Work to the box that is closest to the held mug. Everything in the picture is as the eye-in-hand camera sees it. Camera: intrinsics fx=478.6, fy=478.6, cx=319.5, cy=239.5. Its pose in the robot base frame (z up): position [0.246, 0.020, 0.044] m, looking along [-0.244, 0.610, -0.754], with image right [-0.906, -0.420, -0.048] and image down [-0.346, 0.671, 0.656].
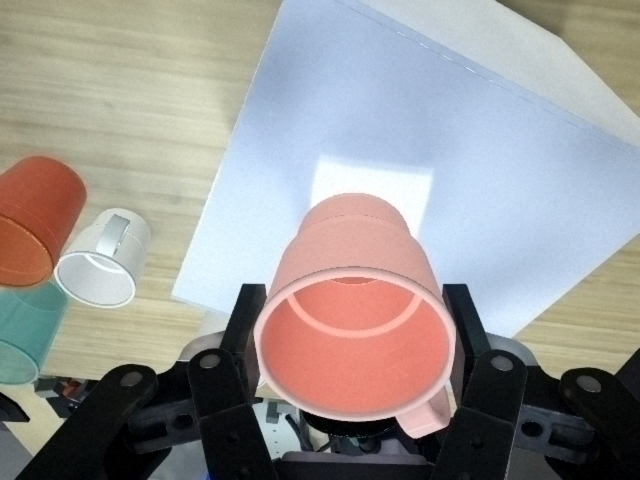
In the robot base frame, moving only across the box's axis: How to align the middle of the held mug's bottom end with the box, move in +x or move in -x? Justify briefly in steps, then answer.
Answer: Move right ≈ 19.1 mm, along [-0.85, -0.53, 0.00]
Move away from the camera ≈ 10.3 mm, along [-0.53, 0.85, 0.00]
x: 19.1 × -0.85 + 10.3 × -0.53 = -21.7 mm
Answer: -x
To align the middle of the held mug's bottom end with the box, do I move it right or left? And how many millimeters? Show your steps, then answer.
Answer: Leading end at [353, 240], box at [398, 248]
Gap along the axis ≈ 5.2 mm
Pushed straight on, it lands at [353, 232]
Its miss has a component of 44.4 px left
Scale that way ≈ 2.32 px/mm
Offset = 44.4 / 2.32 = 19.1 mm
Answer: right, 19.1 mm
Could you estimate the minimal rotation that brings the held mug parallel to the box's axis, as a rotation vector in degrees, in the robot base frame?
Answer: [-9, -5, 0]
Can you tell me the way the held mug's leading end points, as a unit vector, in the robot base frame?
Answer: [-0.08, 0.15, -0.99]
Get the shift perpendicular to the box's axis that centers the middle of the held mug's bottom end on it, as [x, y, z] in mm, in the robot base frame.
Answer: [-21.7, -1.4, 0.0]
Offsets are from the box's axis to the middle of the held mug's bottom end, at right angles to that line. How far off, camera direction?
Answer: 10.3 mm too close to the camera.
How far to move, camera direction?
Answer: 10.3 mm away from the camera.
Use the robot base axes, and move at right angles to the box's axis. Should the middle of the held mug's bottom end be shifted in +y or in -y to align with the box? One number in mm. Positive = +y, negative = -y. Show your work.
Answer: Move right ≈ 19.1 mm, along [-0.85, -0.53, 0.00]
Move away from the camera ≈ 10.3 mm, along [-0.53, 0.85, 0.00]
y: 19.1 × -0.53 + 10.3 × 0.85 = -1.4 mm
Answer: -1.4
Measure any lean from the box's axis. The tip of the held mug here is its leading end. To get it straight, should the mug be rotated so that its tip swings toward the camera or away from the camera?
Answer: Toward the camera
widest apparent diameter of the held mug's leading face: 111 px
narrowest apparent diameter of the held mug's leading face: 94 px
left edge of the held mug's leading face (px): [298, 244]
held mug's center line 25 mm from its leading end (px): [353, 275]
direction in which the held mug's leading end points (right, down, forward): [0.06, -0.52, 0.85]
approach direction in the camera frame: [0.05, -0.66, 0.75]
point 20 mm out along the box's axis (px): [402, 281]
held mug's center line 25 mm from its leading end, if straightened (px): [353, 283]
